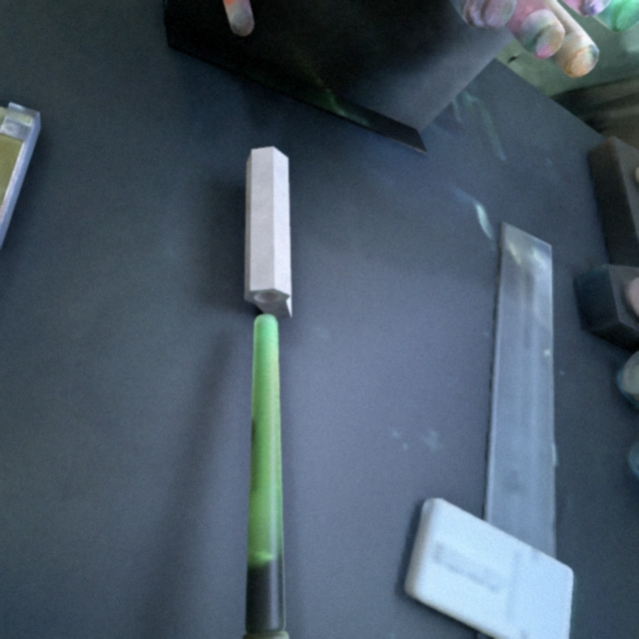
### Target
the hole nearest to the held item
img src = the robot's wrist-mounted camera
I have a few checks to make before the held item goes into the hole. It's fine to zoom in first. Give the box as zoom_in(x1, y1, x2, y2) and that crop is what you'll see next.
zoom_in(190, 250, 320, 380)
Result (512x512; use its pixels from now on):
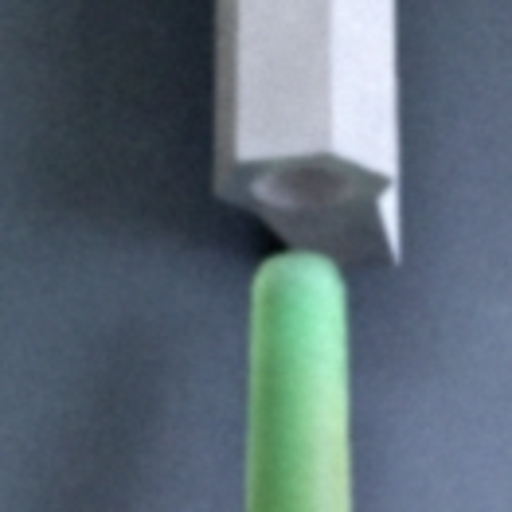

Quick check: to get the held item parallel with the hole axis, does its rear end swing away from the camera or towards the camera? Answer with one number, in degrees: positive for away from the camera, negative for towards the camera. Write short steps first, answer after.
If it were straight, the held item would be seen about 69° from end-on
It's seen about 59° from end-on
Its rear end leans 69 - 59 = 10° towards the camera, so its leading end points away from the camera
Answer: +10

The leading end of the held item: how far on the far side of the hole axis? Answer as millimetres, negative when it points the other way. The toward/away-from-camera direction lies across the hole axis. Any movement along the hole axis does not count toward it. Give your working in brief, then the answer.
Leading end at (299, 265), hole at (305, 188)
Gap along the axis ≈ 6.1 mm
Pushed straight in, it lands at (298, 202)
Its miss has a component of 13.9 px away from the camera
Scale that way ≈ 4.41 px/mm
Offset = 13.9 / 4.41 = 3.2 mm
Answer: +3.2

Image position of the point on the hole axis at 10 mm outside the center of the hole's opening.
(305, 295)

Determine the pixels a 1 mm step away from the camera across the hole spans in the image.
4.5

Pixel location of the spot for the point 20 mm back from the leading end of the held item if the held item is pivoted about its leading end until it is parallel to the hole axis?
(299, 485)
